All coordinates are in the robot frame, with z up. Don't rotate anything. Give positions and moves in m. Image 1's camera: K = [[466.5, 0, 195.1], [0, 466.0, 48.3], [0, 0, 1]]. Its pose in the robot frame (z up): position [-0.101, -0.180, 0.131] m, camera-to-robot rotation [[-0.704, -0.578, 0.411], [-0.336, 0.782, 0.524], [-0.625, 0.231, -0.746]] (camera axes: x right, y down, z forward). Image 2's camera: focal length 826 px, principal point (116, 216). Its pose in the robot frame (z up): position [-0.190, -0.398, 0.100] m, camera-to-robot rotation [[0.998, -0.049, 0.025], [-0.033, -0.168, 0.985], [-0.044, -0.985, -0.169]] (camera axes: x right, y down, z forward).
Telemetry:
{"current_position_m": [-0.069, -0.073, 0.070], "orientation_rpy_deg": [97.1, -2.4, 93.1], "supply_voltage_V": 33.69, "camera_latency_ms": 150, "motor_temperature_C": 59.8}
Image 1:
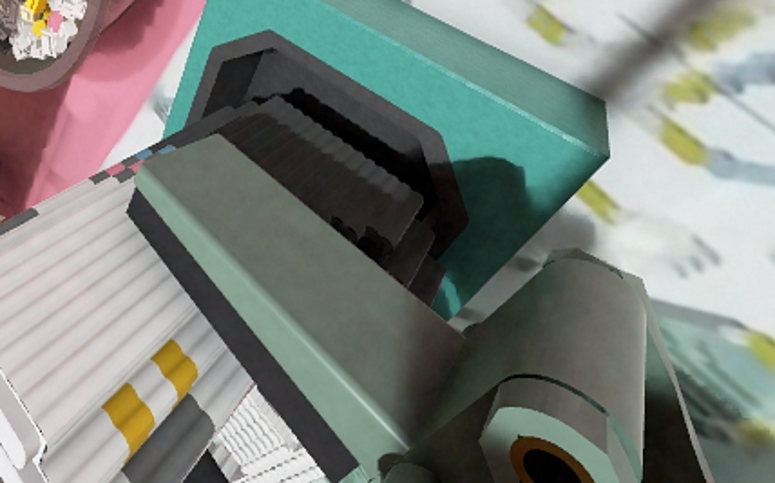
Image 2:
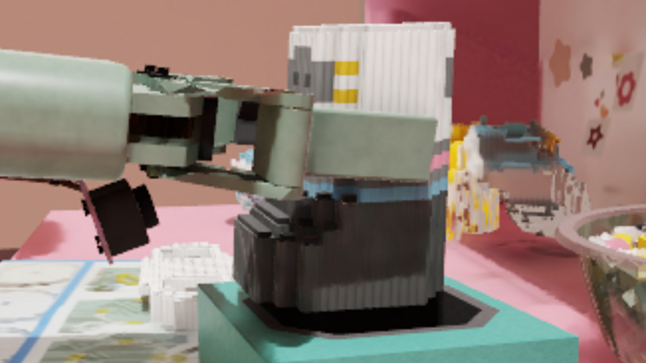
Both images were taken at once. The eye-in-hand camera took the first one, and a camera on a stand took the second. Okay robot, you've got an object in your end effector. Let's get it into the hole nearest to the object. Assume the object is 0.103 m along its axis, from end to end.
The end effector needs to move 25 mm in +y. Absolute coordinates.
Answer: [-0.069, -0.048, 0.070]
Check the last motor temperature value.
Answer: 59.8 C
